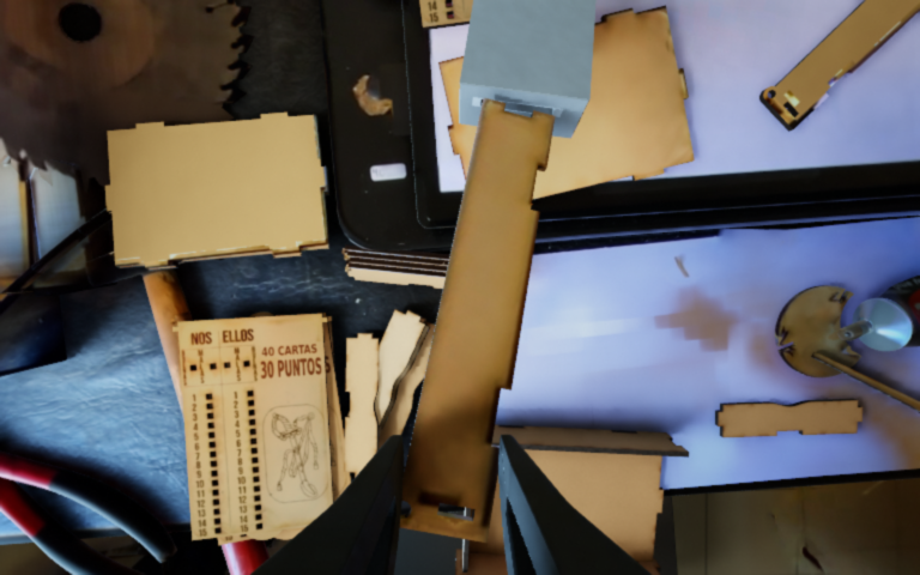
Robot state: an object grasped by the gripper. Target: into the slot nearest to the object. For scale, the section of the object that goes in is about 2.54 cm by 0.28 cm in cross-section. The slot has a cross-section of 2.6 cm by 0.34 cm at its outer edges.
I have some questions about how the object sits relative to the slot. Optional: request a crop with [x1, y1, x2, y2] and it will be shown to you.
[350, 20, 690, 360]
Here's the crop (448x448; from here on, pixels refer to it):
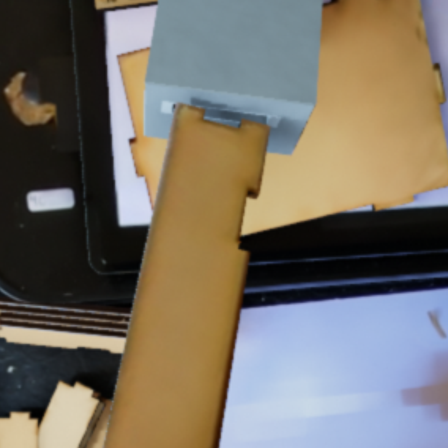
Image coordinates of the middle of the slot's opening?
(220, 114)
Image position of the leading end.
(222, 117)
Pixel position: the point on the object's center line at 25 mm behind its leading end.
(206, 202)
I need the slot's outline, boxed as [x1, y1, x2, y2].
[171, 103, 269, 125]
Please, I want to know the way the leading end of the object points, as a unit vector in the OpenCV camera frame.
[0.19, -0.96, 0.22]
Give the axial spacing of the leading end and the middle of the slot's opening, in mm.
4 mm
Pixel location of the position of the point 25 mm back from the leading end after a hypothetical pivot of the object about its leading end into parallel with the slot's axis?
(212, 201)
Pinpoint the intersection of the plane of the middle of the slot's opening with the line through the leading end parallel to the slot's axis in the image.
(223, 105)
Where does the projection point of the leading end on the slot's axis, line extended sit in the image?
(218, 126)
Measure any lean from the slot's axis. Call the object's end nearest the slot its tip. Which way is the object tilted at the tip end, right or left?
Right
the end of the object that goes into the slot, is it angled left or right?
right
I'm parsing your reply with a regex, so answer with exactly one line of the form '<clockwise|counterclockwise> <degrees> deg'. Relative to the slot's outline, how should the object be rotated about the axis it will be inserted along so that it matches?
counterclockwise 6 deg
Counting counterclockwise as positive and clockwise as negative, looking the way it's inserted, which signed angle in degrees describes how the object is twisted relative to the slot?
-6°
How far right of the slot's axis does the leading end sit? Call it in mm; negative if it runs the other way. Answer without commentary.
1
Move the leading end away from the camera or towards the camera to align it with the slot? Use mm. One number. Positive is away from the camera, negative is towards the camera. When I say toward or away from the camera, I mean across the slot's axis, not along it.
3
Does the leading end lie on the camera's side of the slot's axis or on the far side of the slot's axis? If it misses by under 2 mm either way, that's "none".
Camera's side
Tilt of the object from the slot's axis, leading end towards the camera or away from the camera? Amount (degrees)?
Towards, 2°
